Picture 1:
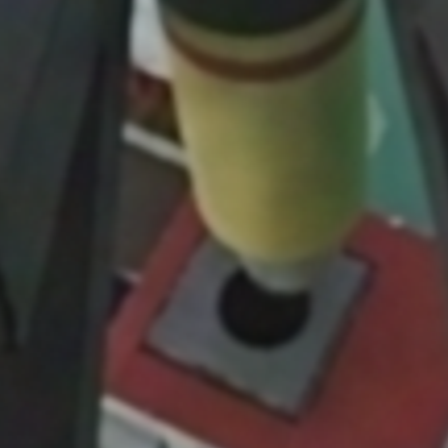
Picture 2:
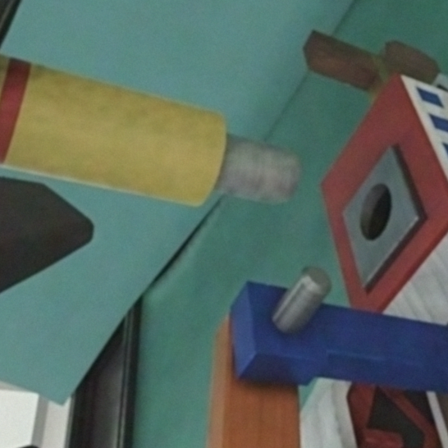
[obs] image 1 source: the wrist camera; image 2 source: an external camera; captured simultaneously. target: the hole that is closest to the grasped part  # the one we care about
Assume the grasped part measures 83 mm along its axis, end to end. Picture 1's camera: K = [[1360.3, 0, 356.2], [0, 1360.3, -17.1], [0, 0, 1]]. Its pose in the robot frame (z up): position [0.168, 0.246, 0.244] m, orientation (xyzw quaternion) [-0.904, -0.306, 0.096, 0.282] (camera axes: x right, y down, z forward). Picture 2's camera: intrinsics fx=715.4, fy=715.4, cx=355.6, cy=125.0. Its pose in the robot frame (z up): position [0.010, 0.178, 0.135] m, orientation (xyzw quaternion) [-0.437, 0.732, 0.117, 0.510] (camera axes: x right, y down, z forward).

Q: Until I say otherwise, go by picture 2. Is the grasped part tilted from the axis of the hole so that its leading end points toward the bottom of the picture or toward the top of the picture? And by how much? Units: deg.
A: 2° up
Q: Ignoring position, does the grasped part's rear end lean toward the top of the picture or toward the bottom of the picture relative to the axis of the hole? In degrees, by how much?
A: 2° down
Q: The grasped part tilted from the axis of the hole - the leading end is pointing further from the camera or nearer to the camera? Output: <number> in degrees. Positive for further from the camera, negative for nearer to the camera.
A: 0
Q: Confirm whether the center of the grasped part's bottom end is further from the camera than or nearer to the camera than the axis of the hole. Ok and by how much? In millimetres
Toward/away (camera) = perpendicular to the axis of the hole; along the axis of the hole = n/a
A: 5 mm further
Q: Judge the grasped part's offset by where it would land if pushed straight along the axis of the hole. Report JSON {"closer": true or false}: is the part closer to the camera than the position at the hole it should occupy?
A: {"closer": false}
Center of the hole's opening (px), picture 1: (264, 304)
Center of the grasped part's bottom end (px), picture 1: (292, 253)
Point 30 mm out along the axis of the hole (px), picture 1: (252, 221)
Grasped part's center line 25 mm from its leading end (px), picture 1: (282, 166)
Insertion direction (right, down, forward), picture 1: [0.00, 0.57, 0.82]
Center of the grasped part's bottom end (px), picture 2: (290, 178)
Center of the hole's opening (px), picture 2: (375, 211)
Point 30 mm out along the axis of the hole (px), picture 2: (267, 183)
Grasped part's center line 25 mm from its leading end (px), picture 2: (191, 154)
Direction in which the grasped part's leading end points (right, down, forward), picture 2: [0.85, 0.24, 0.46]
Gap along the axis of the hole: 23 mm
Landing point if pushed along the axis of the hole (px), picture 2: (369, 199)
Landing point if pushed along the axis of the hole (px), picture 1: (298, 313)
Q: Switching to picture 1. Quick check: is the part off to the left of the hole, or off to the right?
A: It's off to the right.
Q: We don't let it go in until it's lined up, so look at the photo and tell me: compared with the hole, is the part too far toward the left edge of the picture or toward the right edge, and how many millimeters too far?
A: Toward the right edge, 5 mm
